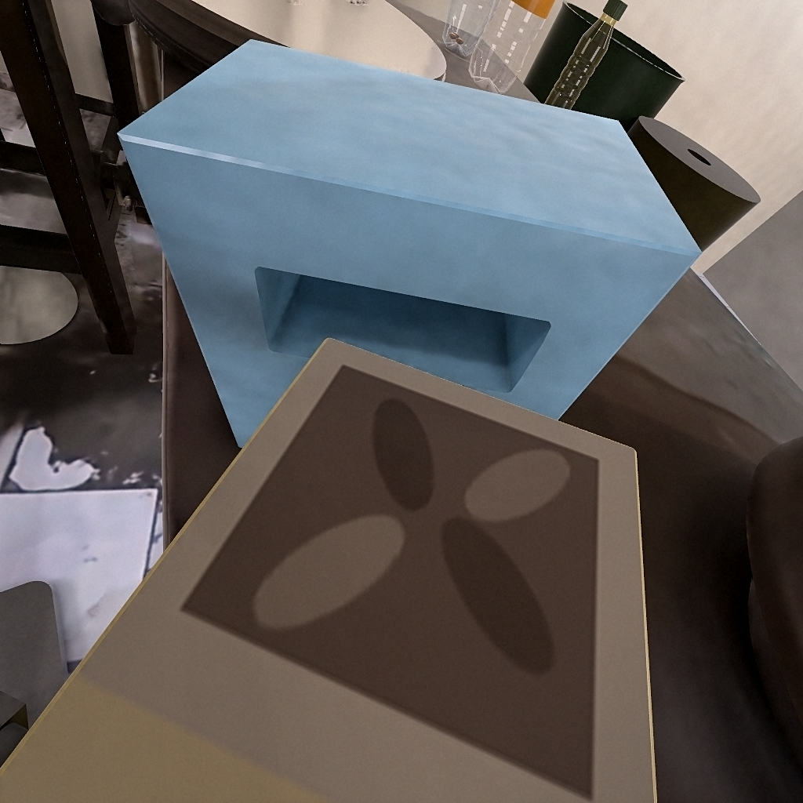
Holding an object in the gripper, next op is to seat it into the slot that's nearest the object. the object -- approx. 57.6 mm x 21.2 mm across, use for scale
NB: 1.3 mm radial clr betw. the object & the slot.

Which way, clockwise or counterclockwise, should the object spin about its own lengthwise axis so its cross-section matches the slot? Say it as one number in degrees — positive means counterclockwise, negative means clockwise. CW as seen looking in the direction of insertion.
-1

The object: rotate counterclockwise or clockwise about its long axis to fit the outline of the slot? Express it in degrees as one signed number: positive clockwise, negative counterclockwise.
1

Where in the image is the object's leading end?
x=460, y=422

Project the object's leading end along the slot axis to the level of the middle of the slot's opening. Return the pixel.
x=461, y=352

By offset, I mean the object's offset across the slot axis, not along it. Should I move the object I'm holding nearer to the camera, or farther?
I should move it nearer.

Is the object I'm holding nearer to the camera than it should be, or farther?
It's farther than it should be.

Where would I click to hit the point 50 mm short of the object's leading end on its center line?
x=356, y=744

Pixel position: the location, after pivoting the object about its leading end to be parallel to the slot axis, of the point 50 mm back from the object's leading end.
x=454, y=772

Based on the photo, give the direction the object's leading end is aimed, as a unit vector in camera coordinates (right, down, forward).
[0.33, -0.70, 0.63]

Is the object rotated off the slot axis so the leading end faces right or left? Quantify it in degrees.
Right, 14°

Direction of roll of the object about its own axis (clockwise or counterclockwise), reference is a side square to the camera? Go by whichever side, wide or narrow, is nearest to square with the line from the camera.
Clockwise

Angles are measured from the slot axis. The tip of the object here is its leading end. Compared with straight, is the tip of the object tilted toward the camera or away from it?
The tip is tilted 5° away from the camera.

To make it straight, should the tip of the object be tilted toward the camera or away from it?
The tip should be tilted 5° toward the camera.
